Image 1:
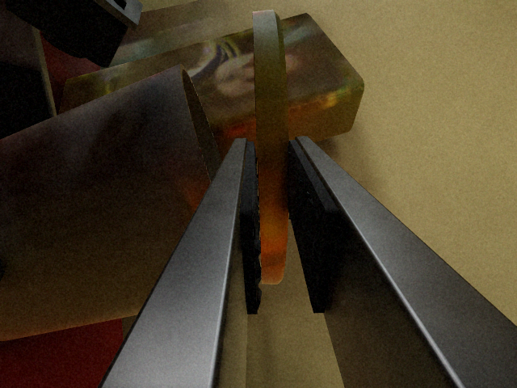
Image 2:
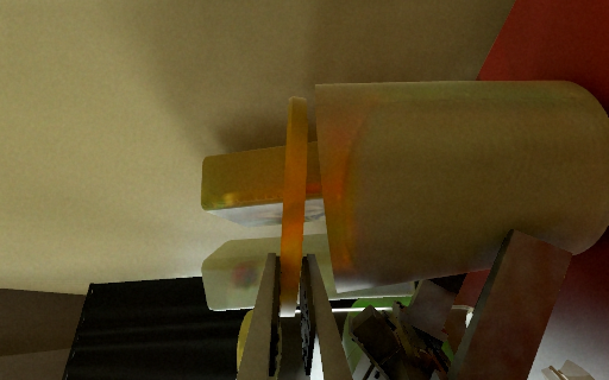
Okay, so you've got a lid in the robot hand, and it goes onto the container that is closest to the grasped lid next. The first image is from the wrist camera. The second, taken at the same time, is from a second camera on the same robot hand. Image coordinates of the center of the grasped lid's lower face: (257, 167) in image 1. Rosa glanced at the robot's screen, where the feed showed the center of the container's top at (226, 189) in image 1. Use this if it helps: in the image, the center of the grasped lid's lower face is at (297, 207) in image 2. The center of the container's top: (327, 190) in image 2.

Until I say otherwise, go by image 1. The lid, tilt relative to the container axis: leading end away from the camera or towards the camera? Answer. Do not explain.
away

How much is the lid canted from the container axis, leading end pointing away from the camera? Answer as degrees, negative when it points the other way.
3

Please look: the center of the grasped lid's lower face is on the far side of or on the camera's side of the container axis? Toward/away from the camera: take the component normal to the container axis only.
camera's side

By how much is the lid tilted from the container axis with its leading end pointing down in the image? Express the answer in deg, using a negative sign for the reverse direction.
-15

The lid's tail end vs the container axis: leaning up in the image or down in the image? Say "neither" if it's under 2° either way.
down
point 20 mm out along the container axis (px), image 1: (258, 179)
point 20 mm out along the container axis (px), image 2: (298, 194)
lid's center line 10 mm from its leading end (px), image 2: (283, 207)
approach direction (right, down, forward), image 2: [0.99, -0.11, -0.13]
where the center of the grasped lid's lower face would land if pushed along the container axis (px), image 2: (329, 204)
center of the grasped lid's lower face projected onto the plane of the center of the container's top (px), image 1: (221, 178)

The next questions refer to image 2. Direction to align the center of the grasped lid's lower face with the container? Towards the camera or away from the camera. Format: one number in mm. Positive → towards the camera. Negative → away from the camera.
0

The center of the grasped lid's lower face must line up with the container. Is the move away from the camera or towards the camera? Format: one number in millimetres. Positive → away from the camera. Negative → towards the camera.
0
